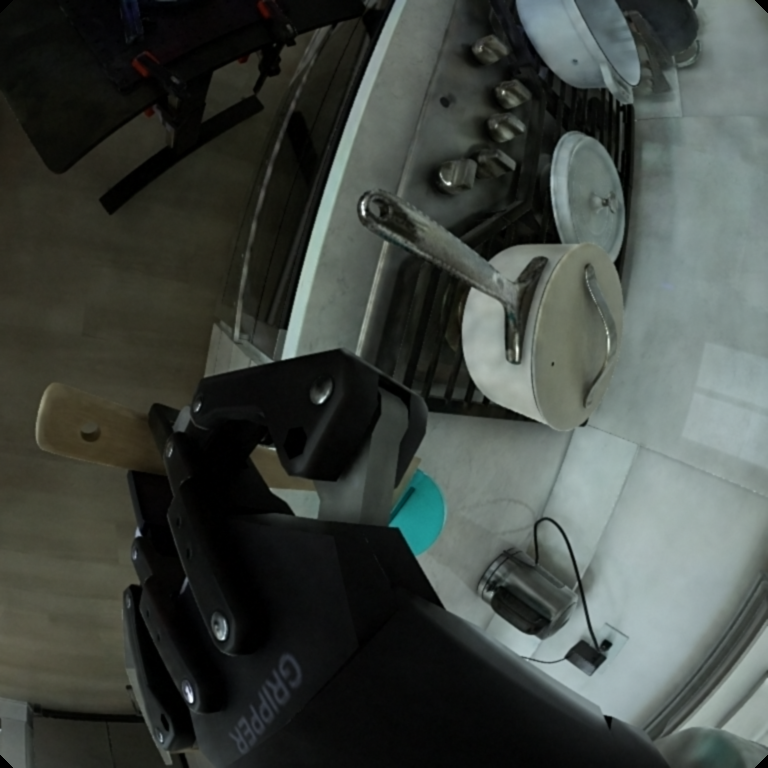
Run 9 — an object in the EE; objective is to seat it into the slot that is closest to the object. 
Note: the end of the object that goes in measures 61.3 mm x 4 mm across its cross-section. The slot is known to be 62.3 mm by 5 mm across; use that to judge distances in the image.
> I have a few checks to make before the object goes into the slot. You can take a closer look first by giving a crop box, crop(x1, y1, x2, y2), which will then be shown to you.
crop(240, 370, 470, 600)
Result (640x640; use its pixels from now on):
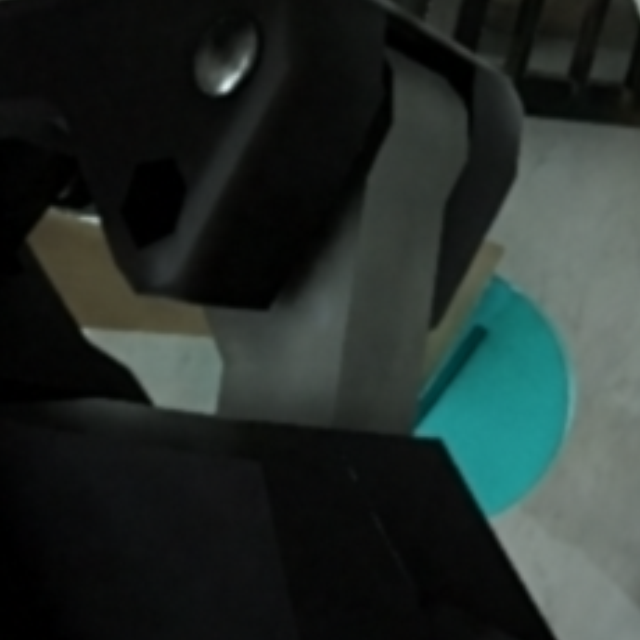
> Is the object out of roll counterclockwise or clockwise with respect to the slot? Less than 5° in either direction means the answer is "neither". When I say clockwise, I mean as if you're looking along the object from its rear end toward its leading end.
neither
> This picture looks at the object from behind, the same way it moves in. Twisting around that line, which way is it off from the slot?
Counterclockwise.
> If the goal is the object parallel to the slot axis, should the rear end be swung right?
Yes
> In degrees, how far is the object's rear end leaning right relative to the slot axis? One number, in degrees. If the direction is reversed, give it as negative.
-15
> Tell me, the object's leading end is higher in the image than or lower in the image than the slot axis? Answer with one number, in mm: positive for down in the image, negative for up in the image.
-26
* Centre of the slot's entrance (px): (431, 397)
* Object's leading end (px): (462, 321)
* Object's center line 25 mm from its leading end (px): (431, 318)
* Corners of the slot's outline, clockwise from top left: (477, 322), (488, 330), (385, 469), (374, 461)
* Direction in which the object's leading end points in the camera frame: [0.46, 0.28, 0.84]
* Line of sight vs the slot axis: 11°
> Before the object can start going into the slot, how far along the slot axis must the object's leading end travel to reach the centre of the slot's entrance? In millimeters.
Hard to tell from nearly end-on: probably 0 to 36 mm. A look from the side would settle it.
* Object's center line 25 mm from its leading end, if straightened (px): (450, 319)
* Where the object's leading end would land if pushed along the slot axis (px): (468, 322)
